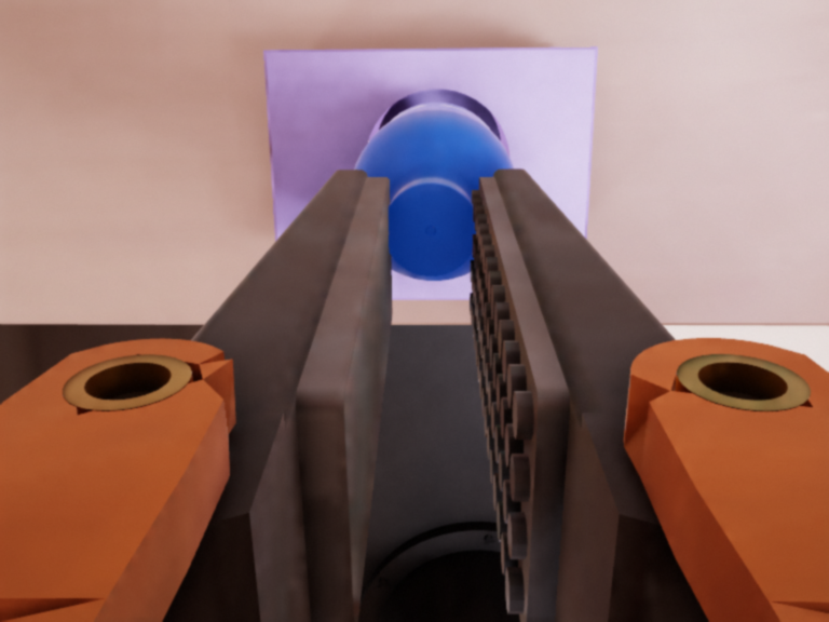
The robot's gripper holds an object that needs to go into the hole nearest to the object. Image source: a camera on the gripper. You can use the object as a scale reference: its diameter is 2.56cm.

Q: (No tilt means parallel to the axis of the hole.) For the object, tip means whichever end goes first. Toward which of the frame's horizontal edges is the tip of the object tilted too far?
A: Toward the top edge
